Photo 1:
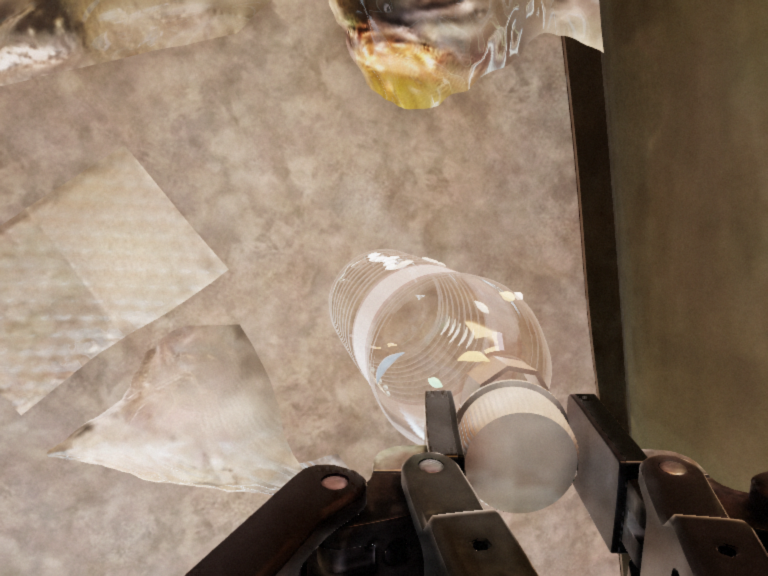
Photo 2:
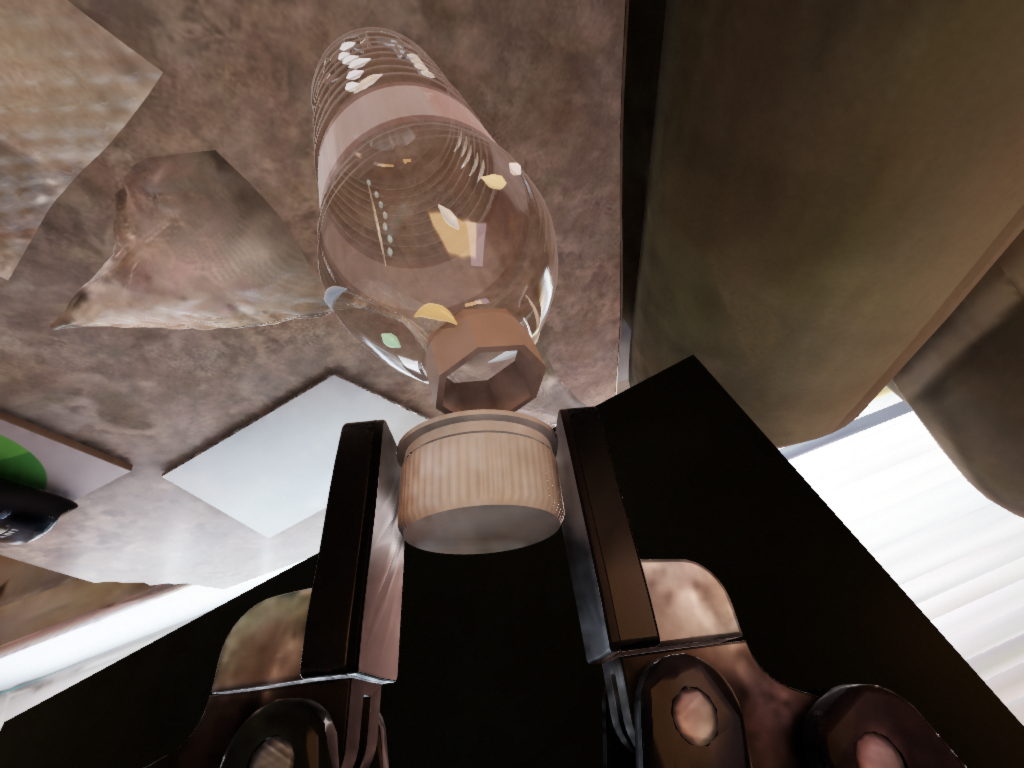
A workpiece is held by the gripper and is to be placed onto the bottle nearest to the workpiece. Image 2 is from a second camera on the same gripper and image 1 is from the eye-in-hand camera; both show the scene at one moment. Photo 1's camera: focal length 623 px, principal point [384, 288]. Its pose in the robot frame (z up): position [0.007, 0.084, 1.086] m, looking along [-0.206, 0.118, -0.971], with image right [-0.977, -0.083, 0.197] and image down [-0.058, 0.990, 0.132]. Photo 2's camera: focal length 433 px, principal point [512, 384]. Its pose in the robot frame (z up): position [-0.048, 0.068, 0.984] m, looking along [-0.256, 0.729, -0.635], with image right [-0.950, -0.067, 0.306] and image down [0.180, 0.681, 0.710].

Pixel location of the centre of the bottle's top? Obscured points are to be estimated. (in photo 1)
[513, 406]
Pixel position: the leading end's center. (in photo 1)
[509, 433]
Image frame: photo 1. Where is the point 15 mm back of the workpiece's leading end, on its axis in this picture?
[520, 462]
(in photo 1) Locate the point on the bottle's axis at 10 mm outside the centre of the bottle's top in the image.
[528, 418]
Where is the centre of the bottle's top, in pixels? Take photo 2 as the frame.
[491, 387]
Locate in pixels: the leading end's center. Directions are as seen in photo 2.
[479, 450]
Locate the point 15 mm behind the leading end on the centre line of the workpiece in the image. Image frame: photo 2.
[483, 529]
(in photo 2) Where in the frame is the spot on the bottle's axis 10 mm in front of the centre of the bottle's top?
[505, 424]
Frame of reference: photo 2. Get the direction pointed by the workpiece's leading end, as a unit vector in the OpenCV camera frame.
[-0.09, -0.81, 0.58]
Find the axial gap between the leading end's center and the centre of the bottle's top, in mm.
12.4 mm
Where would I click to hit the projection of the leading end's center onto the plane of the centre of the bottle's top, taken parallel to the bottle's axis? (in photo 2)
[463, 403]
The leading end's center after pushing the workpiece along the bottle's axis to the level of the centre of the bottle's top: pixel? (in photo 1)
[492, 417]
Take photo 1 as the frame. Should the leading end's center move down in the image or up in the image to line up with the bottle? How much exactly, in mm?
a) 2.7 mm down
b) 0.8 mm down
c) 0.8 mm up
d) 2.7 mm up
d
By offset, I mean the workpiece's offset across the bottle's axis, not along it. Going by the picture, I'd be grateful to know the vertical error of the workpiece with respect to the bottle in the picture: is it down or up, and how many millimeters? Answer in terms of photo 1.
Down, 2.7 mm
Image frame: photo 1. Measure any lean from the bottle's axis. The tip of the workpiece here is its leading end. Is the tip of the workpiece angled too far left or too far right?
Too far right
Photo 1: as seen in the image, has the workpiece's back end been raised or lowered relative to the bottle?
it's been lowered.
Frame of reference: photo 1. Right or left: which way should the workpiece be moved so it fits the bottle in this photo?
right
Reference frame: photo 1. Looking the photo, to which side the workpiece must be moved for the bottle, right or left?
Right
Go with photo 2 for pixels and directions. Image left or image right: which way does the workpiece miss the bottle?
Image left
